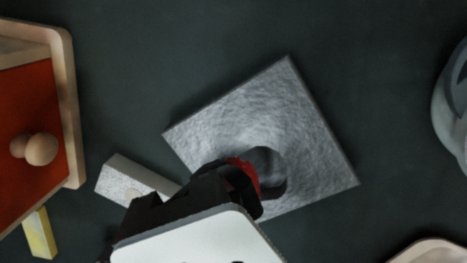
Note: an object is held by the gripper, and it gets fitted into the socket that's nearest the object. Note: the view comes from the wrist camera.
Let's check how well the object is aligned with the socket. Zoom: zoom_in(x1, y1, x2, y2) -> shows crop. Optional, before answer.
zoom_in(150, 80, 320, 250)
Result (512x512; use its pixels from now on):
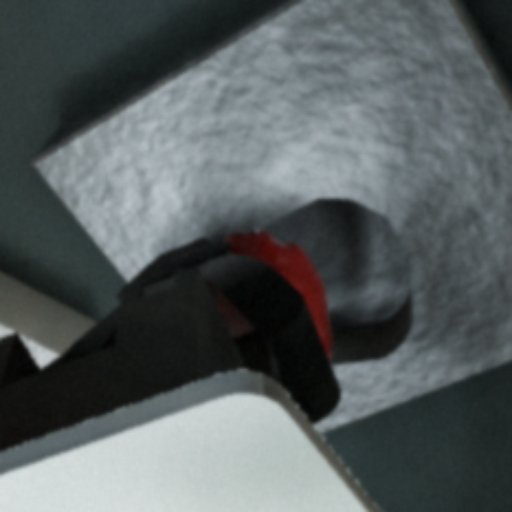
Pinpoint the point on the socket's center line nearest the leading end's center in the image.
[312, 310]
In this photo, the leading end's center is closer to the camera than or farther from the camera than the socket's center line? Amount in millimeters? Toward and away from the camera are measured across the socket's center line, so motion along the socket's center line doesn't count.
Farther, 8.1 mm
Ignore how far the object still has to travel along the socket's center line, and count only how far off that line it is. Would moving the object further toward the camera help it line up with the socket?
Yes
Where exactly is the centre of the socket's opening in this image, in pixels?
[315, 288]
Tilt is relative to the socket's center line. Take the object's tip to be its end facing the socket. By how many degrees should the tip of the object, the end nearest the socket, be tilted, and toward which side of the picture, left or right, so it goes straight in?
7° to the right
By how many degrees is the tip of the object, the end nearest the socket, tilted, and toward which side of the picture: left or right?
7° to the left
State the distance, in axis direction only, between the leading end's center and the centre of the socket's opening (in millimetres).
9.8 mm
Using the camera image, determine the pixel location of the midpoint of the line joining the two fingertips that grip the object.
[231, 325]
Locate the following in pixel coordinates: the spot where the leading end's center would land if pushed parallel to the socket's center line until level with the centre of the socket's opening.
[240, 297]
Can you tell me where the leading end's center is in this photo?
[234, 319]
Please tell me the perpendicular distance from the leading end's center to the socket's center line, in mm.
20.7 mm
